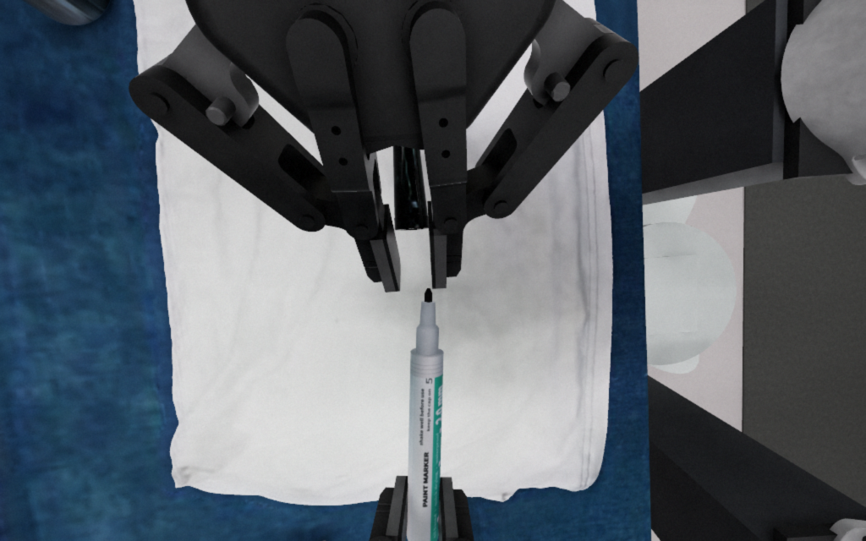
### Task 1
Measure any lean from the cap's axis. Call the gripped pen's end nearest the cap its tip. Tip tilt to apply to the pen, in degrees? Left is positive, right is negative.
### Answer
+5°
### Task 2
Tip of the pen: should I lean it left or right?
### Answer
Left.
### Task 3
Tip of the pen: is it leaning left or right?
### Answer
Right.
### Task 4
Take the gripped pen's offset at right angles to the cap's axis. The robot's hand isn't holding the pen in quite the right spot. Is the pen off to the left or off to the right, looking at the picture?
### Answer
It's off to the right.
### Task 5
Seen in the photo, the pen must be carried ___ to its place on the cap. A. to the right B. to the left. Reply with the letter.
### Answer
B
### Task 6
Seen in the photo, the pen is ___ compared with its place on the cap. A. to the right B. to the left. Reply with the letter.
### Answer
A
